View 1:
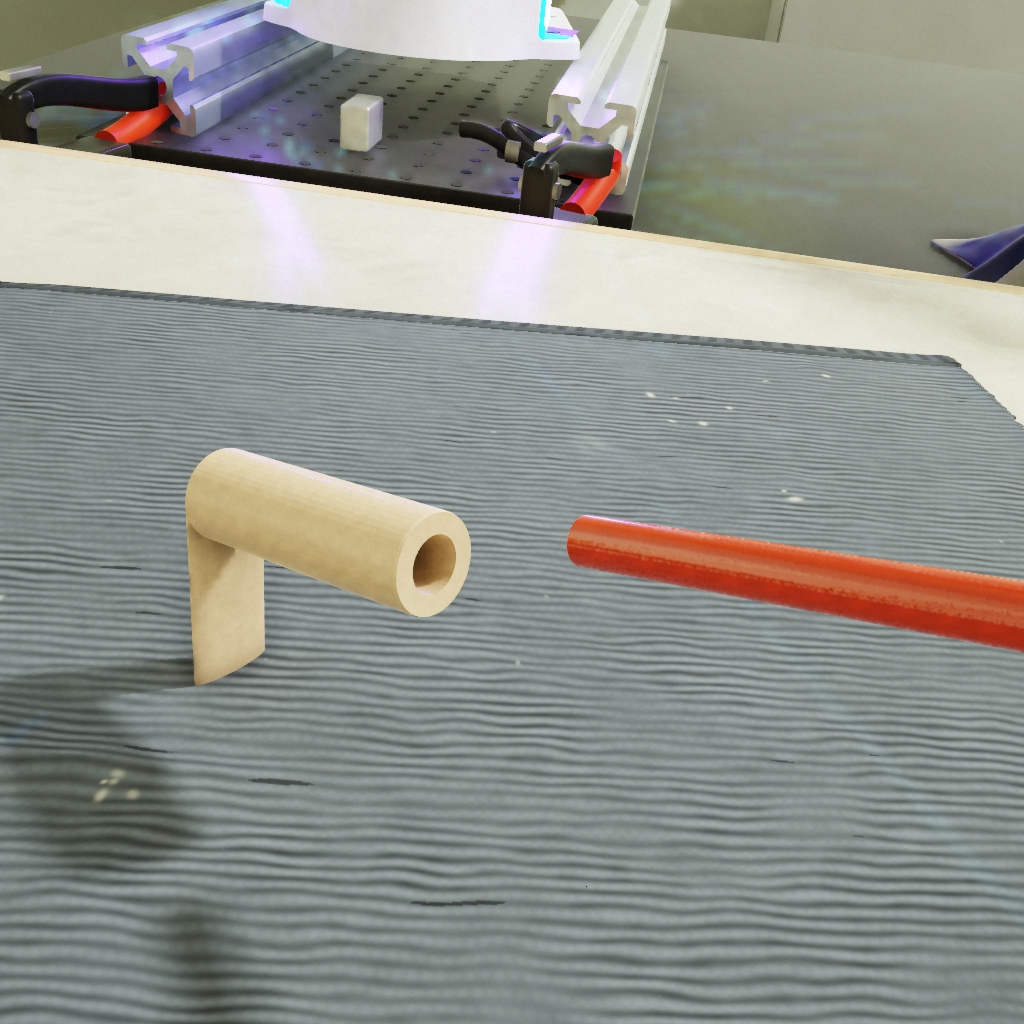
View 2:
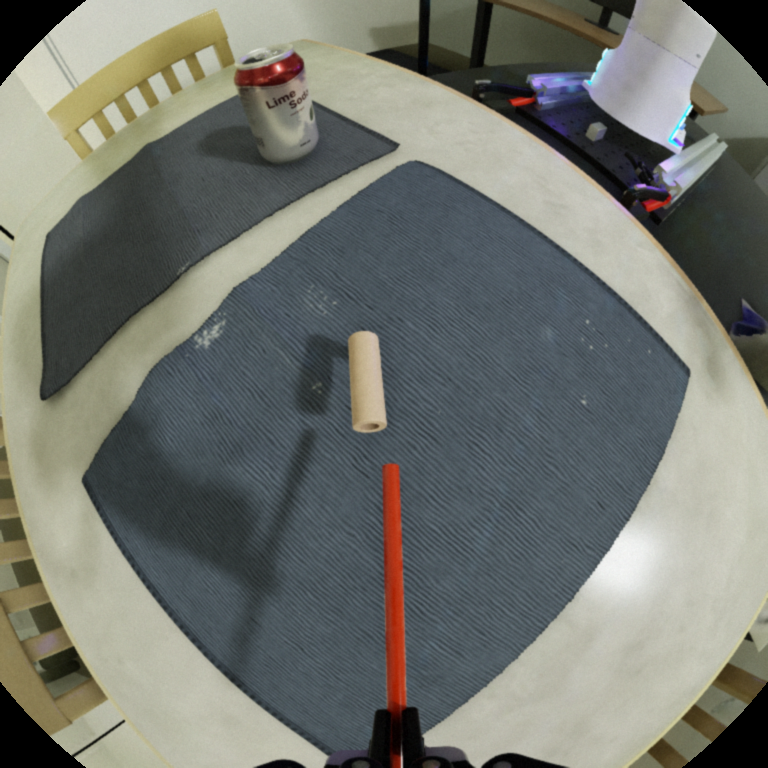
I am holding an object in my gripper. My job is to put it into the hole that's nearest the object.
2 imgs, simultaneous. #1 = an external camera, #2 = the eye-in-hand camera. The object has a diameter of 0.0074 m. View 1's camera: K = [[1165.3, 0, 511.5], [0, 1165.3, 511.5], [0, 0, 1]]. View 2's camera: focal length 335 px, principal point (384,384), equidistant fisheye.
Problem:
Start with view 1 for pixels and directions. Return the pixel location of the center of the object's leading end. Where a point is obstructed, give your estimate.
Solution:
(583,540)

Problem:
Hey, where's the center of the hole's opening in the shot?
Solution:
(434,564)

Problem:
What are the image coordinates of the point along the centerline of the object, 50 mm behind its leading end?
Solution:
(925,599)

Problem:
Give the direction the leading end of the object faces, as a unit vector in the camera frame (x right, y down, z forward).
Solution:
[-0.71, -0.11, 0.70]

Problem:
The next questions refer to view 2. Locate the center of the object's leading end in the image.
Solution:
(390,466)

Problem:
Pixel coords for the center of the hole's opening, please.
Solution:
(369,426)

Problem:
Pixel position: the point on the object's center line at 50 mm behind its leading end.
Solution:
(393,581)

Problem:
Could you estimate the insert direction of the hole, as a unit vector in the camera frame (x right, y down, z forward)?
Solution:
[-0.09, -0.89, 0.46]

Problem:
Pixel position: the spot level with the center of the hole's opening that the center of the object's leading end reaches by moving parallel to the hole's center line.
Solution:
(386,420)

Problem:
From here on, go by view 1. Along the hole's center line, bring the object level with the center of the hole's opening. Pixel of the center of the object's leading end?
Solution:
(468,507)

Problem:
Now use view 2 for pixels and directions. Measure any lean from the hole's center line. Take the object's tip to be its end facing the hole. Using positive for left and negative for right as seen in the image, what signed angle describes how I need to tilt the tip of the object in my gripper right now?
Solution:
4.0°

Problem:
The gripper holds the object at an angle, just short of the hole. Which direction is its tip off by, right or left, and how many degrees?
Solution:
Right, 4.0 degrees

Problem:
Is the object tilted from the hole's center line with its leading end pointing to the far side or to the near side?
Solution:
Far side

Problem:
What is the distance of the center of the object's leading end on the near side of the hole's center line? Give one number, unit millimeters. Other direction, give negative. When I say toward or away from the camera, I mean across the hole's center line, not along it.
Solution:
7

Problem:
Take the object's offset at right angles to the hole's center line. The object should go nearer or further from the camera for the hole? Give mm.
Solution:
Further, 7 mm.
